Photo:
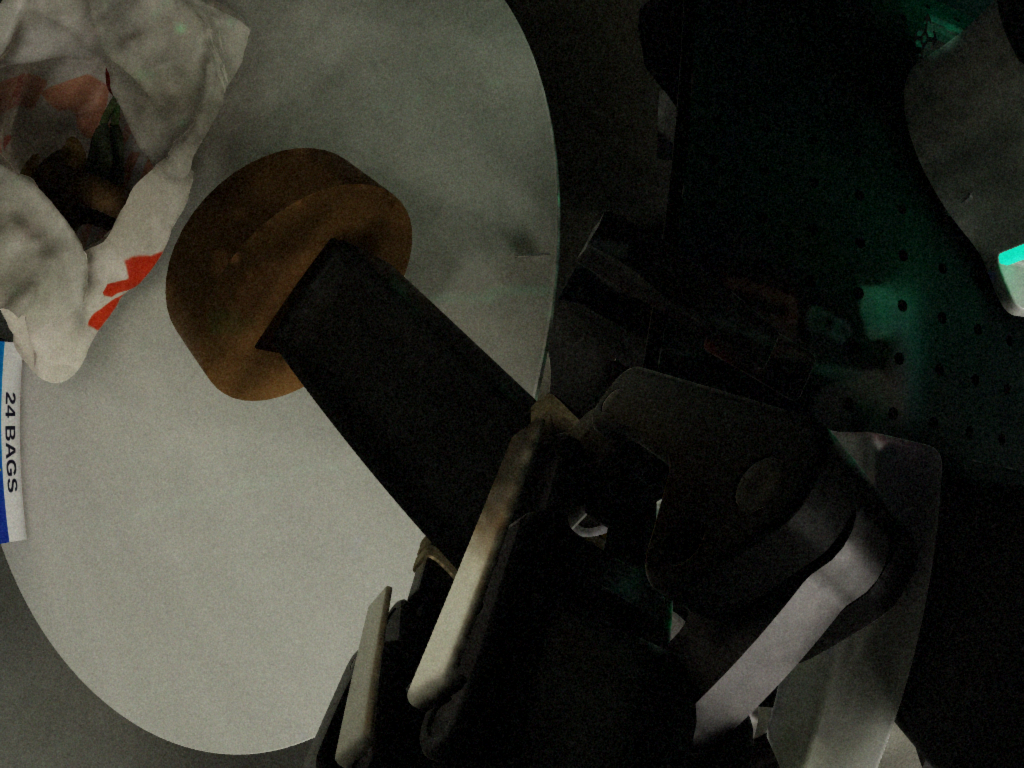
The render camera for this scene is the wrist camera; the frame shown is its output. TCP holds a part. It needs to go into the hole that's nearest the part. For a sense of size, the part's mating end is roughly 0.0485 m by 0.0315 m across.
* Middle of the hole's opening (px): (316, 302)
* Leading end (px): (327, 297)
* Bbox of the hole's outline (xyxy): [253, 236, 376, 358]
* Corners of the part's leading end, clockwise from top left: (335, 238), (383, 262), (323, 347), (270, 335)
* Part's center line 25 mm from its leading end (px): (362, 335)
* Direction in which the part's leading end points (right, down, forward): [-0.69, -0.65, 0.31]
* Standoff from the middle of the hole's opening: 2.1 mm
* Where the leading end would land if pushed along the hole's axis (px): (324, 294)
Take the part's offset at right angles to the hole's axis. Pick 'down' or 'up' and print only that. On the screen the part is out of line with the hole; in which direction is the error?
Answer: up
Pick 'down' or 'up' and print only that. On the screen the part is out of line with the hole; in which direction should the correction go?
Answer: down
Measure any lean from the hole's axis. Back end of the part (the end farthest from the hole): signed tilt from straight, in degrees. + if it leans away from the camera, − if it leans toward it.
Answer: -5°
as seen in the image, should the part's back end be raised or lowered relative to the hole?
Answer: it should be raised.
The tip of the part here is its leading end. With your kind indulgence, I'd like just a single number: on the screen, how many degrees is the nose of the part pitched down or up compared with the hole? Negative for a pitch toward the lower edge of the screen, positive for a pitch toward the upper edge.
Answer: +3°
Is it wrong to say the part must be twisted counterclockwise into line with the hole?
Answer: Yes
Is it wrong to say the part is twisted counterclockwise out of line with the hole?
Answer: No
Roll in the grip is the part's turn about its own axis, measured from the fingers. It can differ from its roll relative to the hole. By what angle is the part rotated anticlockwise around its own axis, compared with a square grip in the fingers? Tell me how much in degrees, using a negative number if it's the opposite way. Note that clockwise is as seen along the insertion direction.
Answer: -6
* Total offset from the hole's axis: 4.8 mm
